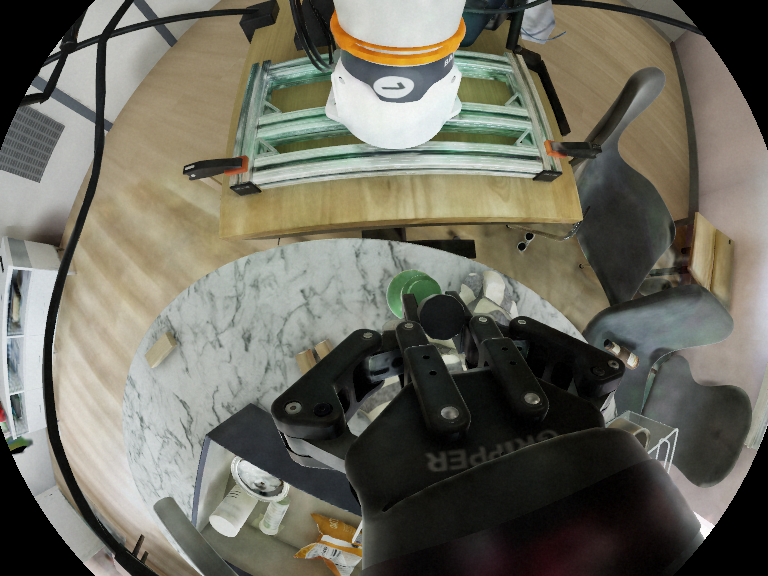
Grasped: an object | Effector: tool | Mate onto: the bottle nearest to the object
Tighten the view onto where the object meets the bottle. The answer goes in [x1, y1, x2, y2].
[380, 250, 500, 370]
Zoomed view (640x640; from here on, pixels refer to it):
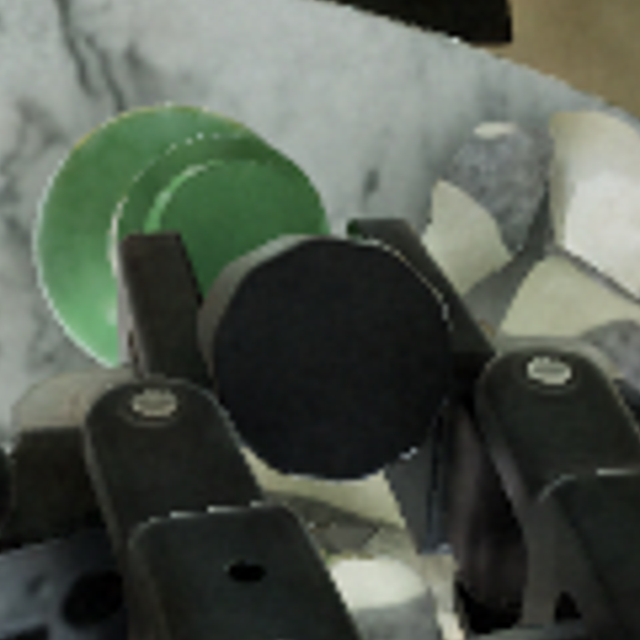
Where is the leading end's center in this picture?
[304, 350]
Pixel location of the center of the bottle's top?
[240, 244]
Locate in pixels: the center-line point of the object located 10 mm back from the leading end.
[324, 358]
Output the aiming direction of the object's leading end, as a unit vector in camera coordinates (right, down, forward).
[0.00, 0.02, 1.00]
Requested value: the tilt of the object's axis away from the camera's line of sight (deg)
12°
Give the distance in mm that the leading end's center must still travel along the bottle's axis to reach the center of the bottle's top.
Can't tell exactly when looking along the axis: roughly 16 to 35 mm. A look from the side would help.
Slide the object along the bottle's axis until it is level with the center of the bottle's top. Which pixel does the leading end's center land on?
[260, 332]
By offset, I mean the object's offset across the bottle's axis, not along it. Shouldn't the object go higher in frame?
Yes
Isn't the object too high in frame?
No
